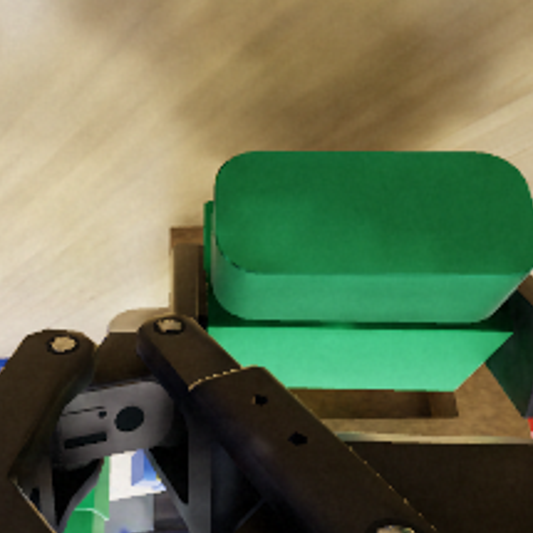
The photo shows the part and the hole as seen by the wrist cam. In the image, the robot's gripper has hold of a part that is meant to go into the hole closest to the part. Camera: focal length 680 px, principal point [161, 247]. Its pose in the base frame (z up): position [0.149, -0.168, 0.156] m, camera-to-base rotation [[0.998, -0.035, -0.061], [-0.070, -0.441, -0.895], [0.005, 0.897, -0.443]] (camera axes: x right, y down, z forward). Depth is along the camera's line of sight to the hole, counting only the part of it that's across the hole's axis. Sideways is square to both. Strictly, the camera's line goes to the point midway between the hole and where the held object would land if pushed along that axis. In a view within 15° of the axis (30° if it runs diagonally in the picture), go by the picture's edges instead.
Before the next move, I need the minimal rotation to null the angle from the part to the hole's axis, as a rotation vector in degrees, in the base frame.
[3, 0, 1]
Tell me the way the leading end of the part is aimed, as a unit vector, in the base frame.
[-0.03, -1.00, 0.06]
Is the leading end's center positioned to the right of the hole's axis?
no
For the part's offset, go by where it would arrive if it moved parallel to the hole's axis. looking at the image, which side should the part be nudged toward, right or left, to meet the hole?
right
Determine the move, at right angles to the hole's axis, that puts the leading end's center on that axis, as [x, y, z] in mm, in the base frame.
[9.1, -0.1, 0.4]
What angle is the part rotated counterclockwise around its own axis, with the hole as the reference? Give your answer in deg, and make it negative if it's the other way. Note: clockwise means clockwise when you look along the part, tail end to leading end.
-2
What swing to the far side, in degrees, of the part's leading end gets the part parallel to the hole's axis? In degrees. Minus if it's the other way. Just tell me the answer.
4
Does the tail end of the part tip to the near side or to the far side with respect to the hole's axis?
far side
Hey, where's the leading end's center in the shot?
[322, 330]
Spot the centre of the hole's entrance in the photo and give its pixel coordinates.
[338, 364]
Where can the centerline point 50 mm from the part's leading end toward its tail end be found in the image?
[363, 232]
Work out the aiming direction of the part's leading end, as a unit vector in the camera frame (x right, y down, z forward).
[0.04, 0.50, 0.87]
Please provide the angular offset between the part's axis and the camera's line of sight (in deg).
25°
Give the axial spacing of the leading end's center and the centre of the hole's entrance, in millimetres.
30.0 mm
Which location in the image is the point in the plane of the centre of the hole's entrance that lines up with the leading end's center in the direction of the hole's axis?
[307, 363]
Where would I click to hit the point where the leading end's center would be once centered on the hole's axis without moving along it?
[357, 331]
